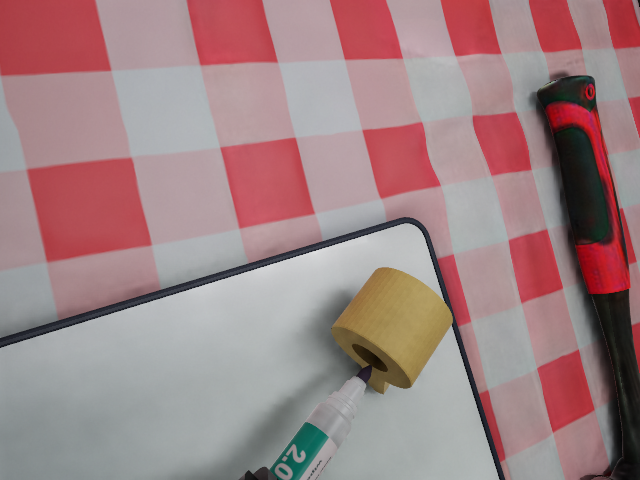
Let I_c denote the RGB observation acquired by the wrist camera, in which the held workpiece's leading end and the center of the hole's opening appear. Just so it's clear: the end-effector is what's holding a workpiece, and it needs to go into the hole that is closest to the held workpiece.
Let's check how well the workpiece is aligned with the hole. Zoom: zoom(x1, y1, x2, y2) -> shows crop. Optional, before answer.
zoom(260, 290, 440, 470)
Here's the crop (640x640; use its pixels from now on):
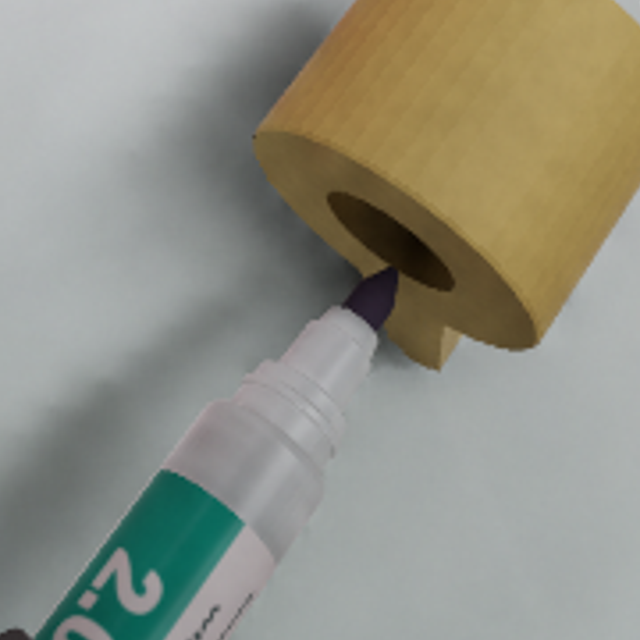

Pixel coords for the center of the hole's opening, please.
[389, 241]

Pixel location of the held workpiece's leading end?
[394, 269]

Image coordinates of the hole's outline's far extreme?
[378, 257]

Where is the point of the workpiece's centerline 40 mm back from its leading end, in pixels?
[193, 551]

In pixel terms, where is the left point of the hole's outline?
[327, 194]

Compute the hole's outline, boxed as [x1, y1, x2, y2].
[326, 191, 454, 291]

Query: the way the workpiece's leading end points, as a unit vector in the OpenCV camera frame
[0.59, -0.62, 0.51]

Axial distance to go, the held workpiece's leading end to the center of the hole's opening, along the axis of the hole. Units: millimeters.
2.4 mm

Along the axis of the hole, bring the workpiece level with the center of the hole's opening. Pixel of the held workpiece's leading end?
[405, 254]

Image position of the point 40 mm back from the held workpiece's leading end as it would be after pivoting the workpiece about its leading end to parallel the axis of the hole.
[191, 560]

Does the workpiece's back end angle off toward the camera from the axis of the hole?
Yes

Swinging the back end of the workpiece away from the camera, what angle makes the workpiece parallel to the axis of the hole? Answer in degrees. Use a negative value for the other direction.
8.7
